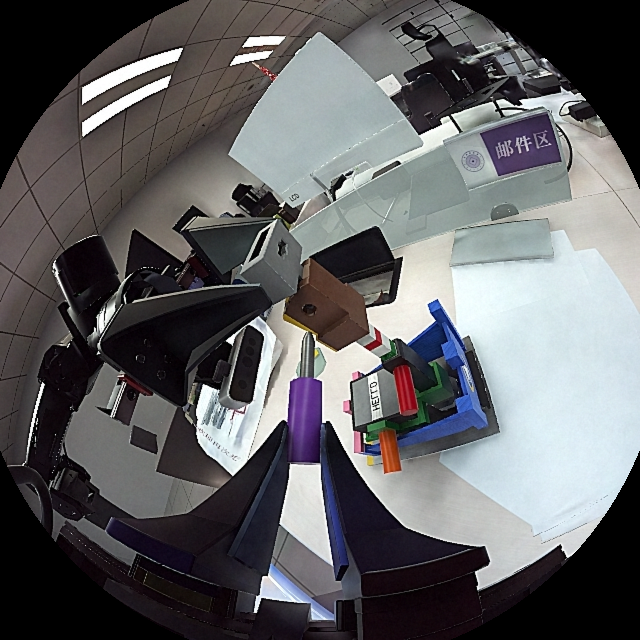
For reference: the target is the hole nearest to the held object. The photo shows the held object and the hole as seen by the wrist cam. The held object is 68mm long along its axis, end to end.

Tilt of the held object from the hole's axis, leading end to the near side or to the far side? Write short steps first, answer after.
If it were straight, the held object would be seen about 51° from end-on
It's seen about 54° from end-on
Its rear end leans 54 - 51 = 3° to the far side, so its leading end points to the near side
Answer: near side
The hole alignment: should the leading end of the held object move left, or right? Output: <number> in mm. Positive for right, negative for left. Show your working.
Leading end at (308,332), hole at (309,309)
Gap along the axis ≈ 10.9 mm
Pushed straight in, it lands at (309,318)
Its miss has a component of 0.9 px right
Scale that way ≈ 1.77 px/mm
Offset = 0.9 / 1.77 = 0.5 mm
Answer: -0.5
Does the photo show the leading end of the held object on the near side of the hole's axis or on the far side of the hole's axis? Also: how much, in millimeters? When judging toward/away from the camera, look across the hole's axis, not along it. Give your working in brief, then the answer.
Leading end at (308,332), hole at (309,309)
Gap along the axis ≈ 10.9 mm
Pushed straight in, it lands at (309,318)
Its miss has a component of 8.1 px to the far side
Scale that way ≈ 1.22 px/mm
Offset = 8.1 / 1.22 = 6.6 mm
Answer: 6.6 mm to the far side
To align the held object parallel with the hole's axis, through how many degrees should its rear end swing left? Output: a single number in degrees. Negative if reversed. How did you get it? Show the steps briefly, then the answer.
Leading end at (308,332)
50 mm back along its center line: (305,424)
If it were straight, that would be at (304,422)
The difference has a component of 0.3 px right
At about 2.3 px/mm, that's 0.3 / 2.3 = 0.1 mm
Its rear end leans asin(0.1 / 50) = 0° that way
Answer: 0
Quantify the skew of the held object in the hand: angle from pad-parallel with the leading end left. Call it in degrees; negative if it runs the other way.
0
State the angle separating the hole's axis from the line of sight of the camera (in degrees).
45
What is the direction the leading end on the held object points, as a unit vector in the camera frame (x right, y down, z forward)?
[0.01, -0.78, 0.63]
